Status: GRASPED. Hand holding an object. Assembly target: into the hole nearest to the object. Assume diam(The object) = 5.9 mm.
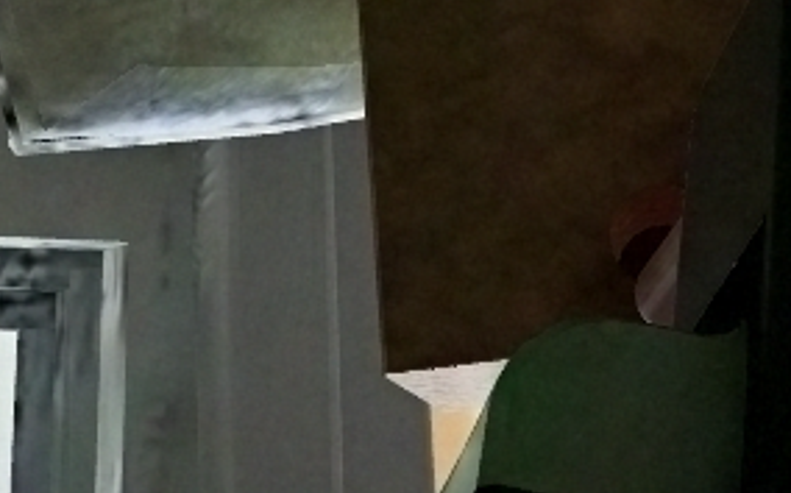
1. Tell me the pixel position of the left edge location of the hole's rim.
(610, 235)
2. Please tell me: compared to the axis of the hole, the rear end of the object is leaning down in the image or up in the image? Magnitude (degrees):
up, 14 deg
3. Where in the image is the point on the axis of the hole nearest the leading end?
(662, 232)
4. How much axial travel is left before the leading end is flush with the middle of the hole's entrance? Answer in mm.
Hard to tell when looking along the axis: probably 0 to 6 mm. A side view would help.
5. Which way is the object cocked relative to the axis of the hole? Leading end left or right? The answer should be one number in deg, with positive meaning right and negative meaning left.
-16
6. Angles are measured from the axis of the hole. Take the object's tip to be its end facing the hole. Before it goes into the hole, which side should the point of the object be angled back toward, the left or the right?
It should be angled back toward the right.
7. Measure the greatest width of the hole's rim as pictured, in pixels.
106 px
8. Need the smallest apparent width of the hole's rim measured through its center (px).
103 px
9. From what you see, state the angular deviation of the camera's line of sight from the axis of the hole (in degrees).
8 deg
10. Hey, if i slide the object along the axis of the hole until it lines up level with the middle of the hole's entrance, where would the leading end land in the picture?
(665, 305)
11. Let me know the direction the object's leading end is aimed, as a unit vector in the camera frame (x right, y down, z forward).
[-0.28, 0.54, 0.79]
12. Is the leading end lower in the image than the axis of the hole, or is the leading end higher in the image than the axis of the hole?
lower
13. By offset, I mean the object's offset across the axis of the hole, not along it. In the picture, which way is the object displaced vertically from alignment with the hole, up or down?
Down
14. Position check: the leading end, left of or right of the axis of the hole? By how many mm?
right, 0.2 mm
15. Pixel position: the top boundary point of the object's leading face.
(662, 267)
